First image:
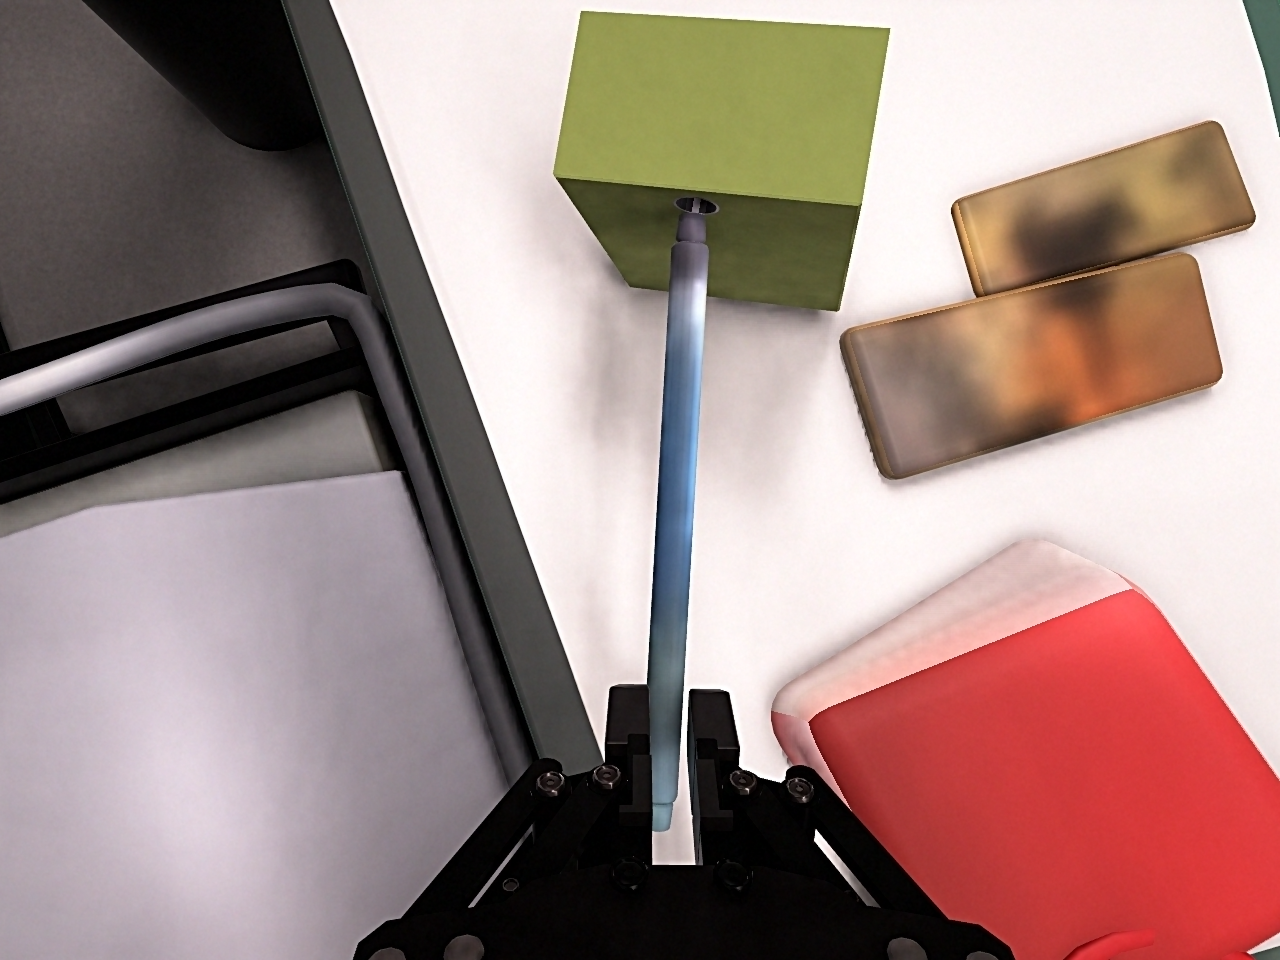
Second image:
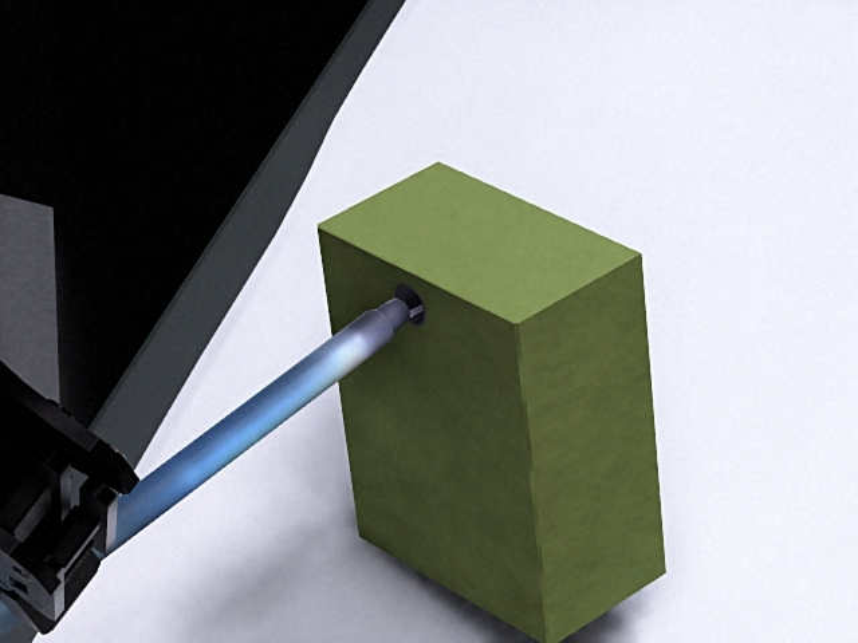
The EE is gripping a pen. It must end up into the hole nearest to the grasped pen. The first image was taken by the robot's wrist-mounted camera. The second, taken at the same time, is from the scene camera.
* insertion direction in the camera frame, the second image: [0.74, -0.41, 0.53]
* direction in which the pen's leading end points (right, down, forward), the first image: [0.06, -1.00, -0.03]
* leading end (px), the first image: (692, 216)
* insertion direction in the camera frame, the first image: [0.17, -0.99, 0.03]
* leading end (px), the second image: (400, 309)
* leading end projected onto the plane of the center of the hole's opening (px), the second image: (408, 305)
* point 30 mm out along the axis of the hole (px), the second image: (301, 364)
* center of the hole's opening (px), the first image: (696, 205)

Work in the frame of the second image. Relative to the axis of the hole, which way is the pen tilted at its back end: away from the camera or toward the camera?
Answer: toward
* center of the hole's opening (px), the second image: (410, 305)
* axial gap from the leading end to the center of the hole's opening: 2.3 mm
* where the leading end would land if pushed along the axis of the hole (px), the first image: (693, 205)
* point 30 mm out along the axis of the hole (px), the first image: (673, 344)
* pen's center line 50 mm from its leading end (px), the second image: (235, 434)

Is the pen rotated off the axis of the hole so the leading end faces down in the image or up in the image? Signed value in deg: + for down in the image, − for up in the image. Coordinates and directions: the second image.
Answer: -7

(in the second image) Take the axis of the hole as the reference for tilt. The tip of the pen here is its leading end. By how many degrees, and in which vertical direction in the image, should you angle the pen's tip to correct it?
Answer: 7° down
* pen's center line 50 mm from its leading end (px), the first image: (678, 450)
